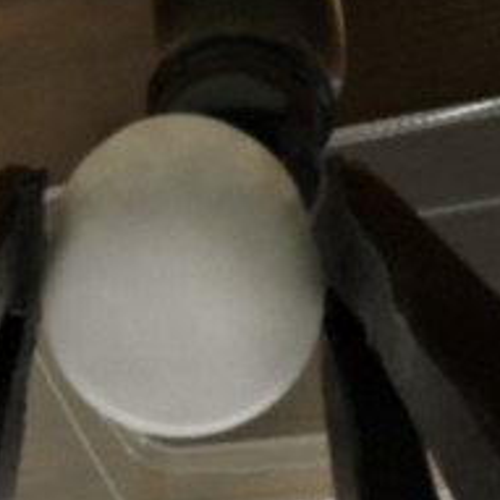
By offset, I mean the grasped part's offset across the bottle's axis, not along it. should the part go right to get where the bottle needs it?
yes

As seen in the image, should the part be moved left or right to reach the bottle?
Right

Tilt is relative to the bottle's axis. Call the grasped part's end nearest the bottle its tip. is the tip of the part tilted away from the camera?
yes

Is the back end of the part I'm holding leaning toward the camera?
Yes.

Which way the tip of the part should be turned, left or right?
It should be turned to the right.

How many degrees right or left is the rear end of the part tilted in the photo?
6° right.

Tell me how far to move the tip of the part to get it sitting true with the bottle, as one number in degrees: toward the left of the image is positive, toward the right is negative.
-6°
